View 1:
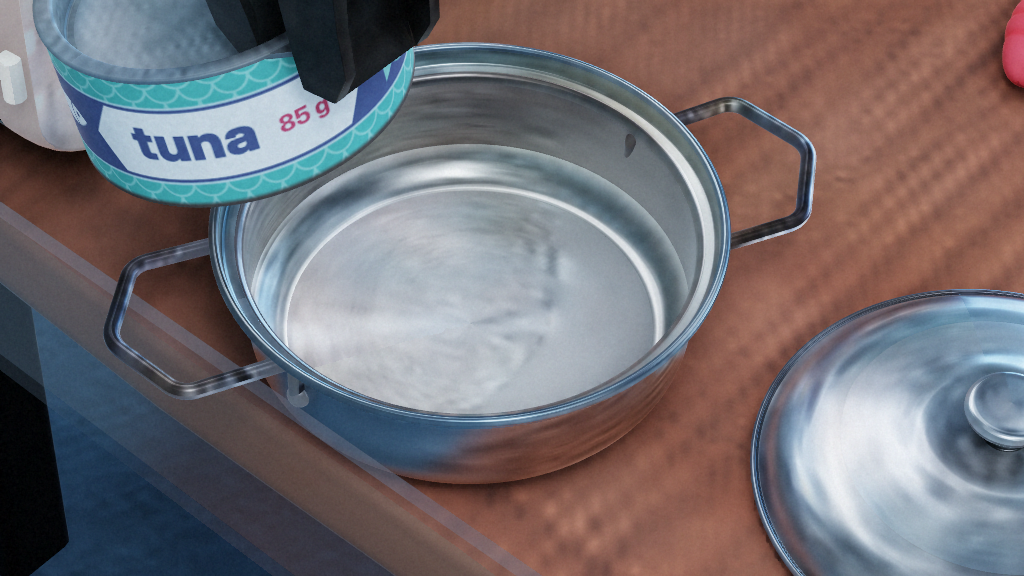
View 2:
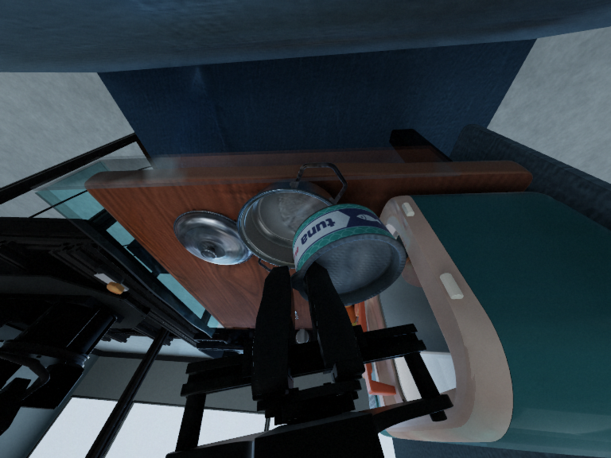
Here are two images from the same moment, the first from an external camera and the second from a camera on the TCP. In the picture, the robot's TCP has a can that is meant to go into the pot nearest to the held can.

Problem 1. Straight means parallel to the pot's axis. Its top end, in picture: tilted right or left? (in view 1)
left
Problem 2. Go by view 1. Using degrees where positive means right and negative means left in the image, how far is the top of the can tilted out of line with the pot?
-12°
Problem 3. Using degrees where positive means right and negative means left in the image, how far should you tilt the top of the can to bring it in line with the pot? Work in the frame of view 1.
12°
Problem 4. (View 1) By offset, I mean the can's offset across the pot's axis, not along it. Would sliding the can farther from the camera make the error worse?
Yes
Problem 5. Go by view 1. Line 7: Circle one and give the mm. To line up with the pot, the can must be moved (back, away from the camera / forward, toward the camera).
Forward, toward the camera, 11 mm
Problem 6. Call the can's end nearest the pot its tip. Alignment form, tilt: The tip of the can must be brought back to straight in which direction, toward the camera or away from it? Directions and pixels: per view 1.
The tip must be brought back 6° away from the camera.
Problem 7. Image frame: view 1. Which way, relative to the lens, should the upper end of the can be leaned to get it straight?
Toward the lens
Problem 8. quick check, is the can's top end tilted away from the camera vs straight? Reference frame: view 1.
yes
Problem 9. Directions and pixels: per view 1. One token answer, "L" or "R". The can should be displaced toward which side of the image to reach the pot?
R
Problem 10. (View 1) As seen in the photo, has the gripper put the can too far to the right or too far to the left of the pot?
It has put it too far to the left.
